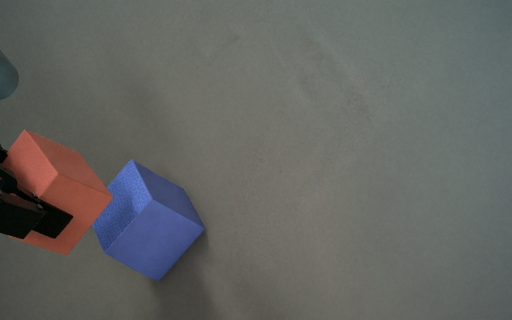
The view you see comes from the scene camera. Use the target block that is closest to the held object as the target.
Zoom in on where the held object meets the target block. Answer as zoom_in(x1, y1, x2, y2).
zoom_in(0, 110, 210, 320)
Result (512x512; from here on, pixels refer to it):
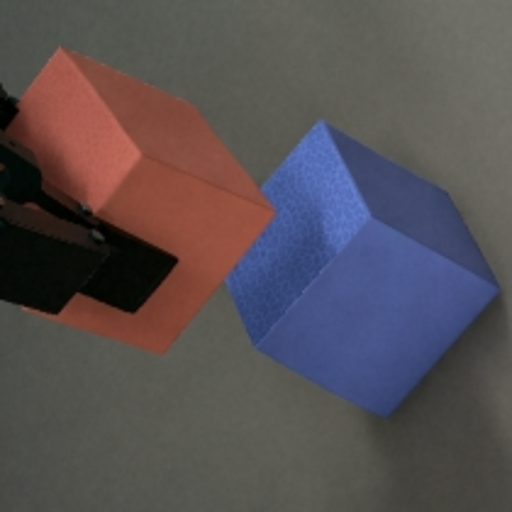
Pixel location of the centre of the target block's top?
(286, 230)
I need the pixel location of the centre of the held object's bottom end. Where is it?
(179, 230)
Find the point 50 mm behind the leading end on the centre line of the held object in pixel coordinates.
(64, 184)
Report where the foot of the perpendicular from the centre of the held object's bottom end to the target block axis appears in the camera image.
(186, 175)
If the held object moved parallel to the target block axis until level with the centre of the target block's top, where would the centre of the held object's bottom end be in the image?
(281, 286)
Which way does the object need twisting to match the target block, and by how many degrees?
Clockwise, 4°
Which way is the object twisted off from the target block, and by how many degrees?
Counterclockwise, 4°
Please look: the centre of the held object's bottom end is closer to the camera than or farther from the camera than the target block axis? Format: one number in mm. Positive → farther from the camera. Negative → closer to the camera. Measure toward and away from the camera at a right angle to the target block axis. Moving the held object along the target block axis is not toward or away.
-14
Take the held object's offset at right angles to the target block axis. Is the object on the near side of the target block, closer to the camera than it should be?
Yes
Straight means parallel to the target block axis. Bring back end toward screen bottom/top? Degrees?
Toward screen top, 5°
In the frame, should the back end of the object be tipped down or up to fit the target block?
up
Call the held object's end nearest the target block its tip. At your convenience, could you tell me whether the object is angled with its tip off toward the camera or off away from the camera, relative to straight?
Away
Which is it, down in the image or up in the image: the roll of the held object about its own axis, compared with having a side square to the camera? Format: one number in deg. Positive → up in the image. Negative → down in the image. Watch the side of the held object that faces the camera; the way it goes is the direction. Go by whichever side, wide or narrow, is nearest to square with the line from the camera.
-22
